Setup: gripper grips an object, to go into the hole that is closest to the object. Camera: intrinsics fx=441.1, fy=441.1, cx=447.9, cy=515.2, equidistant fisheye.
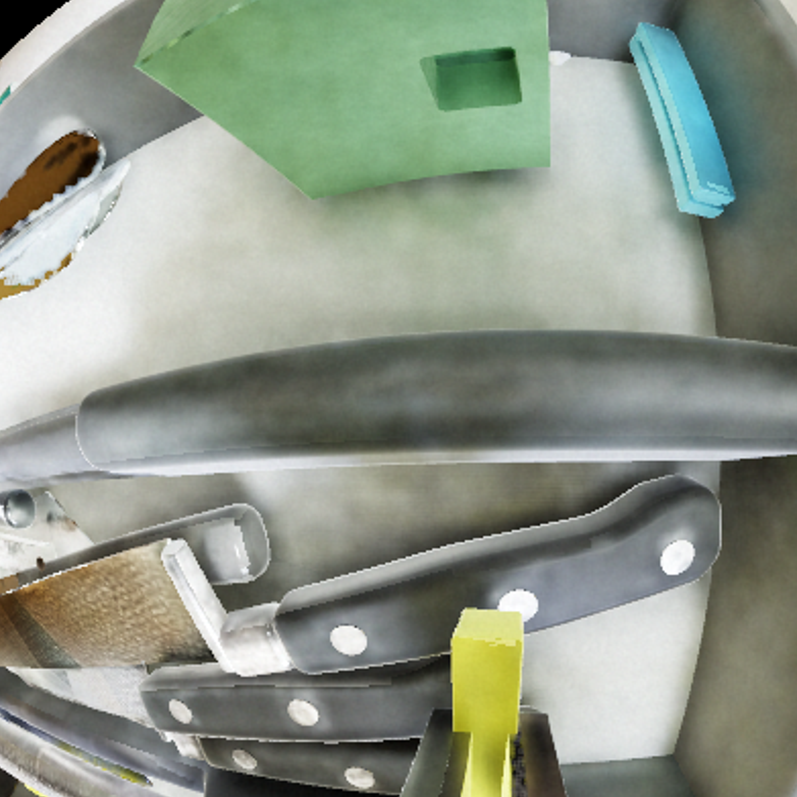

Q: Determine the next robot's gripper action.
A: Roll the object 2° counterclockwise, as seen from its rear end. Then guide it straight in.
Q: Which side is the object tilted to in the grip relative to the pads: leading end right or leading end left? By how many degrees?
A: 1° left
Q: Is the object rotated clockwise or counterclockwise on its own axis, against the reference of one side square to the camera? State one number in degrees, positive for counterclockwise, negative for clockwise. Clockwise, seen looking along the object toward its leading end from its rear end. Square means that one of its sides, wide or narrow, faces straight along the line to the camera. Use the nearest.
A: 4
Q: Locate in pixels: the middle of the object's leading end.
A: (490, 622)
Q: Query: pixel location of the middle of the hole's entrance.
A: (474, 81)
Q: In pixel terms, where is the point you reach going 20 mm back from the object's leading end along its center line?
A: (486, 732)
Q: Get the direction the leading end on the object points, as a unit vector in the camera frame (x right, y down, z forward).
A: [-0.01, -0.98, -0.21]
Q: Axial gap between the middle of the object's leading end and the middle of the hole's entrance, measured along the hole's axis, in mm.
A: 84.3 mm
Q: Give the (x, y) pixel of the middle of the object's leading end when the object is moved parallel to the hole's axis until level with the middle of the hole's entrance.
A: (468, 75)
